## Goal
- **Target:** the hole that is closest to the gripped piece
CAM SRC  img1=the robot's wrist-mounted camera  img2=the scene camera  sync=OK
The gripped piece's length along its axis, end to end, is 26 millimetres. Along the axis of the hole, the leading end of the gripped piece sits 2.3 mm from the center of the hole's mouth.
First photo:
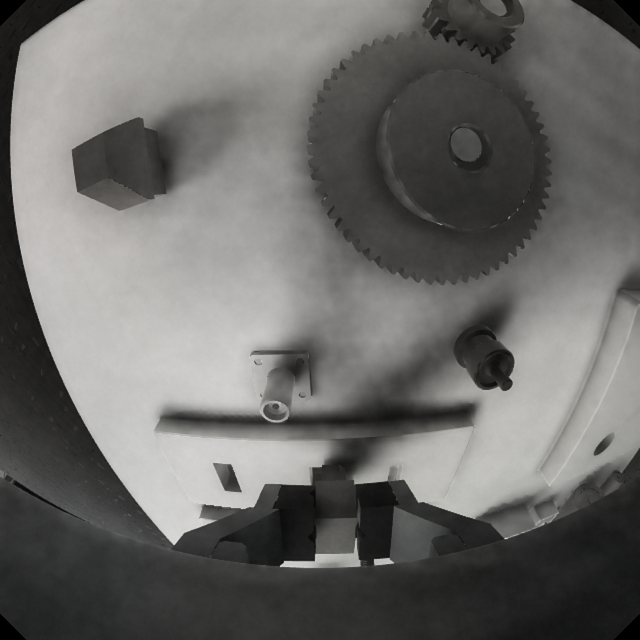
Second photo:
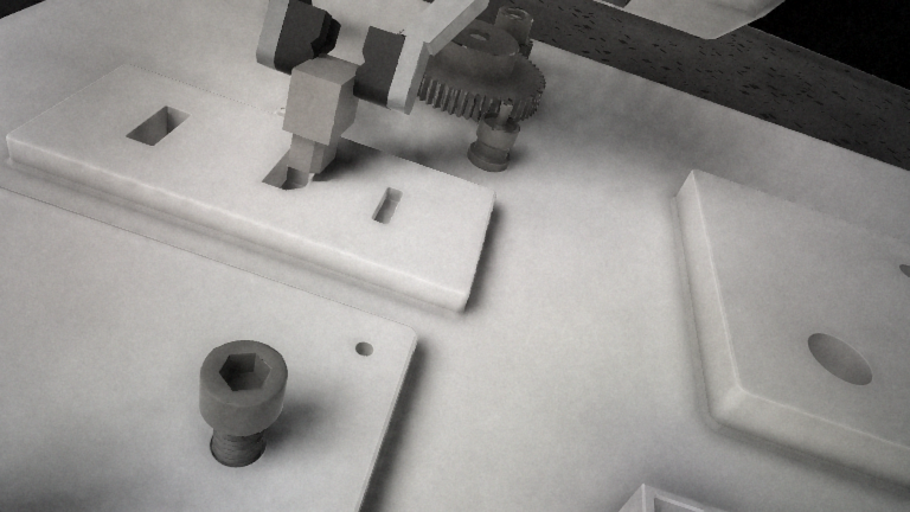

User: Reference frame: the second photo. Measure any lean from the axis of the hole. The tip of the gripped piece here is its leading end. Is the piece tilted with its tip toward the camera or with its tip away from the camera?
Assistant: It's tilted 9° with its tip toward the camera.
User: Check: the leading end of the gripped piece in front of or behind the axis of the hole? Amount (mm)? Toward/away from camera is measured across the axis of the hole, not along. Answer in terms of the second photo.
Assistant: behind, 2.7 mm
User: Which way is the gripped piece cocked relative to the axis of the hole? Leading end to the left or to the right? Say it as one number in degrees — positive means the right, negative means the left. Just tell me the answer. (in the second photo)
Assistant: -2
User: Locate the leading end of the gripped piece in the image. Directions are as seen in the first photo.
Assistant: [333, 480]
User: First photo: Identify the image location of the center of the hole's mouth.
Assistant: [323, 481]
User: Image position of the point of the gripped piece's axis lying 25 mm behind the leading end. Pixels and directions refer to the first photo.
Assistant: [335, 535]
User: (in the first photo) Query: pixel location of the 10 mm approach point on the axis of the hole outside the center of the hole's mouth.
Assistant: [324, 503]
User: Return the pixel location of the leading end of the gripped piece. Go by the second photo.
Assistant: [313, 160]
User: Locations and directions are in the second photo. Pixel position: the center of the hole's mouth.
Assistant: [293, 170]
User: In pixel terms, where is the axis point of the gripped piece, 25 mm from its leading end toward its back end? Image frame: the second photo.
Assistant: [330, 71]
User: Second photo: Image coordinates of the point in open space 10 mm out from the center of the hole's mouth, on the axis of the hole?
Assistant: [298, 138]
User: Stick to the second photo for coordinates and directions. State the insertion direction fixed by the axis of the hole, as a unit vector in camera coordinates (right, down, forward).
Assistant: [-0.27, 0.74, 0.62]
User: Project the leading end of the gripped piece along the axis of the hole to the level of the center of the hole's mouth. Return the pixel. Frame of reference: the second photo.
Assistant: [311, 167]
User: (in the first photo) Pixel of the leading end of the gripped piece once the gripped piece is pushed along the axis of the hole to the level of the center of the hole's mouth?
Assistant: [333, 475]
